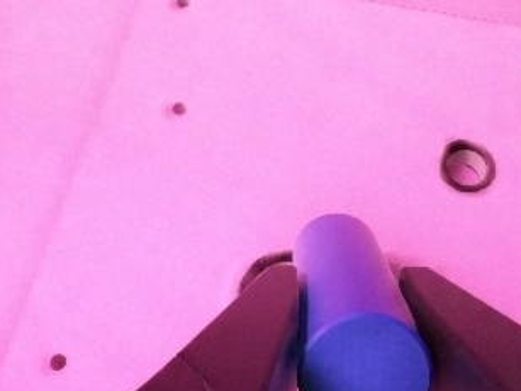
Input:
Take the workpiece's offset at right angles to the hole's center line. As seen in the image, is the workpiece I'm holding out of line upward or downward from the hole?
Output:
upward

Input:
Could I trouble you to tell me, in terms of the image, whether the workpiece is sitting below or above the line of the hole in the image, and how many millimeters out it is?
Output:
Above, 4.4 mm

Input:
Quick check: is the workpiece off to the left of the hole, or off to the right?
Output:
It's off to the right.

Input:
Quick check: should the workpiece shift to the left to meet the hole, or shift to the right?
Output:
It should shift to the left.

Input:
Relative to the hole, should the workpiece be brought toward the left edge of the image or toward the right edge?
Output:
It should be brought toward the left edge.

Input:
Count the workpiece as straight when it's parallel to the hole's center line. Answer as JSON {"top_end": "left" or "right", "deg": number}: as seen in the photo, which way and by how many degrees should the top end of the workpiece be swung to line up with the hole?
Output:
{"top_end": "left", "deg": 4}

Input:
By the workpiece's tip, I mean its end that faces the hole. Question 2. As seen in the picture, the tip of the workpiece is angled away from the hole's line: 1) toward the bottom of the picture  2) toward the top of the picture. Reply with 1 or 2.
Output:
2

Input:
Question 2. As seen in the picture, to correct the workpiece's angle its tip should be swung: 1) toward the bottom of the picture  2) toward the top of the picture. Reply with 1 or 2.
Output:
1
